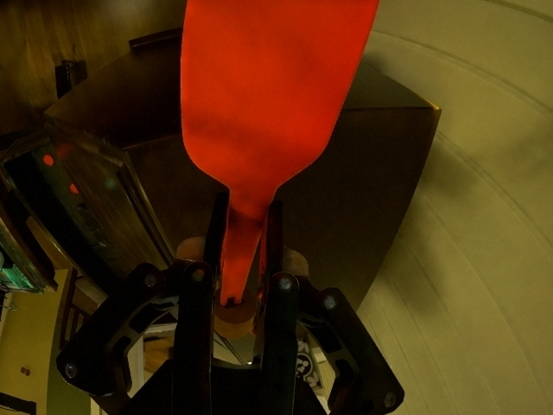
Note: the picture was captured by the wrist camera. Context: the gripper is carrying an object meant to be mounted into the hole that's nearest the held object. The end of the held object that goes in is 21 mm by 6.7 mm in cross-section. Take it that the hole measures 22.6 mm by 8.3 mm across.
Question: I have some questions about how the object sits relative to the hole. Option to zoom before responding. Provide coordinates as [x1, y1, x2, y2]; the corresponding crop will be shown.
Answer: [180, 220, 280, 320]
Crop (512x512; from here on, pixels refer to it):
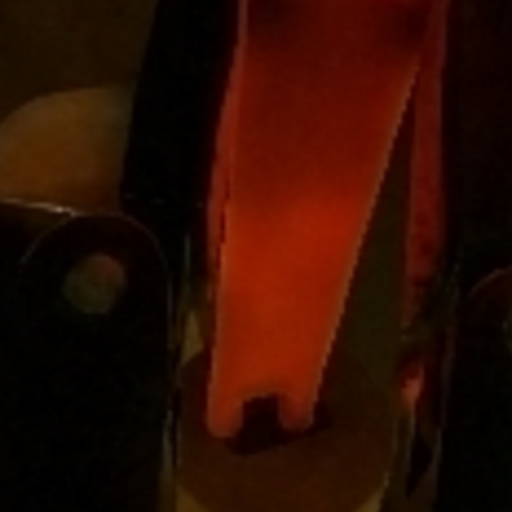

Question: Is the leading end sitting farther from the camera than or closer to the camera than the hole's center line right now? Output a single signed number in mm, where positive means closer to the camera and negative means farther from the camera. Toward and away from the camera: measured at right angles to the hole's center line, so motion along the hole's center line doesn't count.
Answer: 0.6

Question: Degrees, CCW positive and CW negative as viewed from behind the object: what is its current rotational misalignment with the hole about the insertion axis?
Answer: -13.6°

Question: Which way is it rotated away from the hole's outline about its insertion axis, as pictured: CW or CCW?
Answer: CW

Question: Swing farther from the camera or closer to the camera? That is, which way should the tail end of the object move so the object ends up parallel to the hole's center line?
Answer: Farther

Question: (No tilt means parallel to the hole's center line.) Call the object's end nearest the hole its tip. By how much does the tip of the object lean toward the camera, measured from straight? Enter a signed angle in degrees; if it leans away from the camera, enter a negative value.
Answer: -9.4°

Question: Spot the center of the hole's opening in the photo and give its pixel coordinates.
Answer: [278, 427]

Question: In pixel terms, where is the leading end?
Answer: [258, 421]

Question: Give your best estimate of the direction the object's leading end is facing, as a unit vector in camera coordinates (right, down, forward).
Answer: [-0.21, 0.62, 0.76]

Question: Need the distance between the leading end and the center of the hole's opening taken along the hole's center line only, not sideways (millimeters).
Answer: 2.7 mm

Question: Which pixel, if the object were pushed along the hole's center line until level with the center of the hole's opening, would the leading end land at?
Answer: [257, 427]
